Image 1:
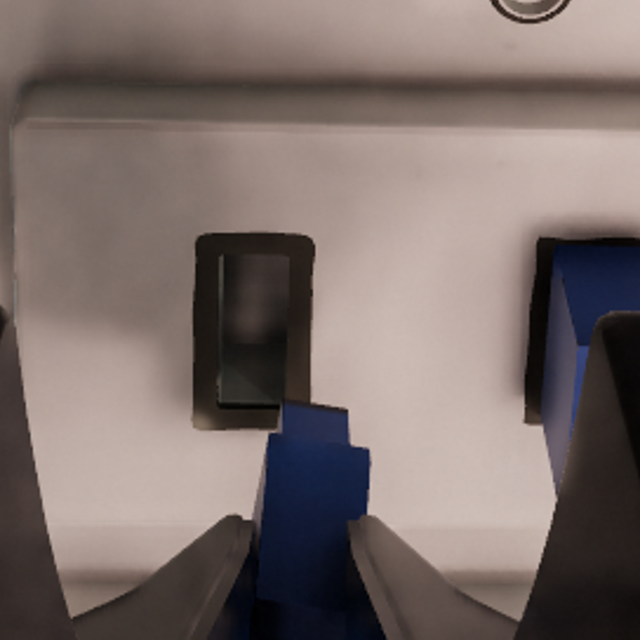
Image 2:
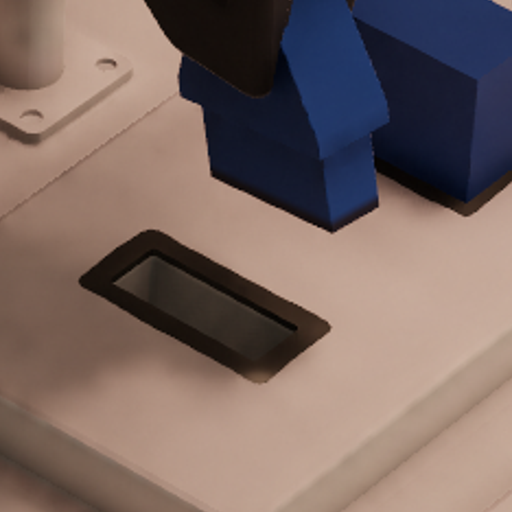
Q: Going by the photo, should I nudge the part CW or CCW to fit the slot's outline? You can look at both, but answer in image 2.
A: Nudge it 9° CCW.

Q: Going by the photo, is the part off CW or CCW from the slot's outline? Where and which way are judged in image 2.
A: It's off 9° CW.

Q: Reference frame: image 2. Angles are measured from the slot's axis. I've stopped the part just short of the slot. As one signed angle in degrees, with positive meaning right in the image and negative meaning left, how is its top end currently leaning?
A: -10°

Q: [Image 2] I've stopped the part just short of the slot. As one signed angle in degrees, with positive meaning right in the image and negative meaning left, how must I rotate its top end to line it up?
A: 10°

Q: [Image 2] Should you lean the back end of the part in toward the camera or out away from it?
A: toward

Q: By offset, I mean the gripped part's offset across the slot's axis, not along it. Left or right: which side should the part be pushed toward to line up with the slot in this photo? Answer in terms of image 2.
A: left

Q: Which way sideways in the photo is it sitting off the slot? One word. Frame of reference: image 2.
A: right

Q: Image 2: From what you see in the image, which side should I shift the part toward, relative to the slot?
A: The left
